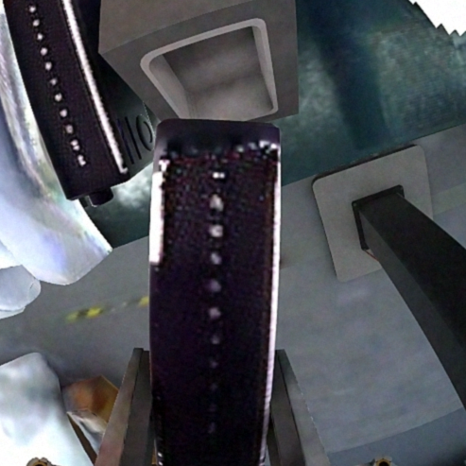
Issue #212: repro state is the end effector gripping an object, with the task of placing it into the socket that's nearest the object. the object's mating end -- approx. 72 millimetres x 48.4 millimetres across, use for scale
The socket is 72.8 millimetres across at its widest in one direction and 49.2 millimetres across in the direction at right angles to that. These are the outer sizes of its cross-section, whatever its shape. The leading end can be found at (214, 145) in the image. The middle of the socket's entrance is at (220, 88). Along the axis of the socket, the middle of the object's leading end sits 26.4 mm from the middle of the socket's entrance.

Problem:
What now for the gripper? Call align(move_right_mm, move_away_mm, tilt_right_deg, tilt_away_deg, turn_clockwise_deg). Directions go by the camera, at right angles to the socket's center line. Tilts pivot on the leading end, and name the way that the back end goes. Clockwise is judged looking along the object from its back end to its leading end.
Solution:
align(9.0, -8.2, 14, -8, -16)
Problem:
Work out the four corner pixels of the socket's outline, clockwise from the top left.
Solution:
(142, 61), (259, 23), (274, 110), (195, 132)
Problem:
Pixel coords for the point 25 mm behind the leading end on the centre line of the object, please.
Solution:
(213, 196)
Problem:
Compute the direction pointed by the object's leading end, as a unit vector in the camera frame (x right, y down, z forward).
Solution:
[0.03, -1.00, 0.06]
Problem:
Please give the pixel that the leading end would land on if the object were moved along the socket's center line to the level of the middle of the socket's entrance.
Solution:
(205, 100)
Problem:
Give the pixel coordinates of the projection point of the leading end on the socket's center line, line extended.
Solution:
(231, 133)
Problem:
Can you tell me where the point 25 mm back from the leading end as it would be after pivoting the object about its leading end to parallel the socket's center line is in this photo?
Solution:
(225, 193)
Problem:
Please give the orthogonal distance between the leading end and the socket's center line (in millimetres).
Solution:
12.2
